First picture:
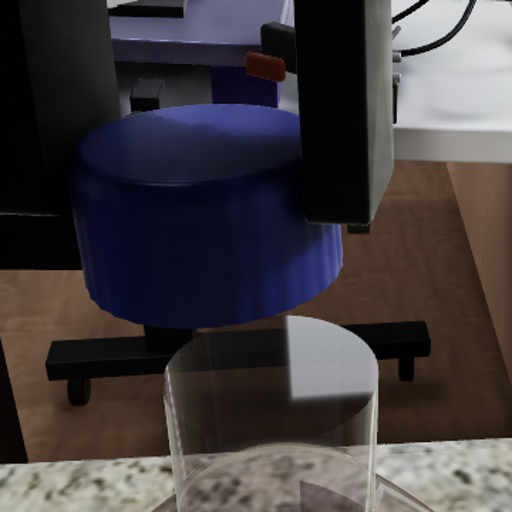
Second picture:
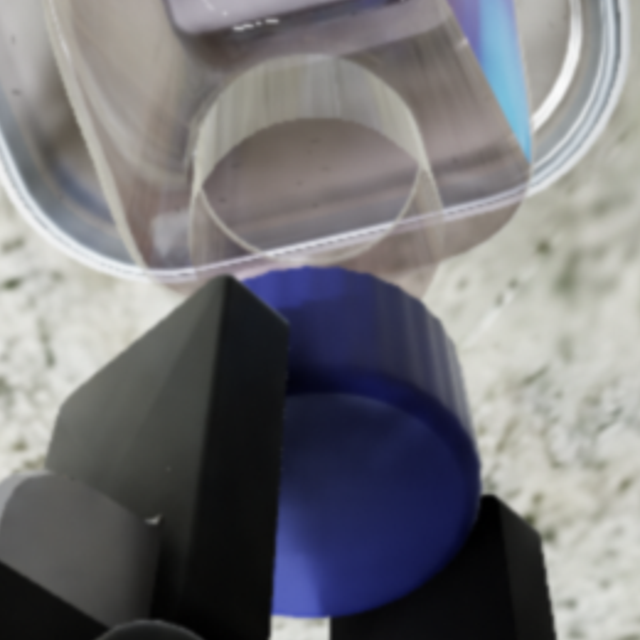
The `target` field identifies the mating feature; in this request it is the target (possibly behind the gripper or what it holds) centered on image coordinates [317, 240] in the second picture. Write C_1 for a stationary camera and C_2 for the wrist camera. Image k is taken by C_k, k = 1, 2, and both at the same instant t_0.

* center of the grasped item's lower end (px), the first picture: (218, 265)
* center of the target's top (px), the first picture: (273, 373)
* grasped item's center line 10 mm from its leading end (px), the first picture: (208, 192)
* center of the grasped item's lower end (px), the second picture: (310, 399)
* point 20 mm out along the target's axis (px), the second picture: (327, 337)
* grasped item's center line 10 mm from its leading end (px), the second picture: (315, 463)
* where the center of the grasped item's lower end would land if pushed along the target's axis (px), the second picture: (307, 356)
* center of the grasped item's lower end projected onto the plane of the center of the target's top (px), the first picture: (223, 321)
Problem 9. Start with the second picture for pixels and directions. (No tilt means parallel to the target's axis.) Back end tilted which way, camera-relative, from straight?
Away from the camera.
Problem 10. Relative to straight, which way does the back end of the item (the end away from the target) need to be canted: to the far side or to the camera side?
Camera side
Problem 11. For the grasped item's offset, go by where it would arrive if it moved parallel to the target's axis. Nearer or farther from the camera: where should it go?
nearer
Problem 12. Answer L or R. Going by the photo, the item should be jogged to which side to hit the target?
R
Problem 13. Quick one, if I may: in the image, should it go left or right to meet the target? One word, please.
right
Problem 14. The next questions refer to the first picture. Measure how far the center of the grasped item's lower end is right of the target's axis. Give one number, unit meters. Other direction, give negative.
-0.0058
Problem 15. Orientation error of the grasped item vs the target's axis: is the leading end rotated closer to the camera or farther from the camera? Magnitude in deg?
4° closer
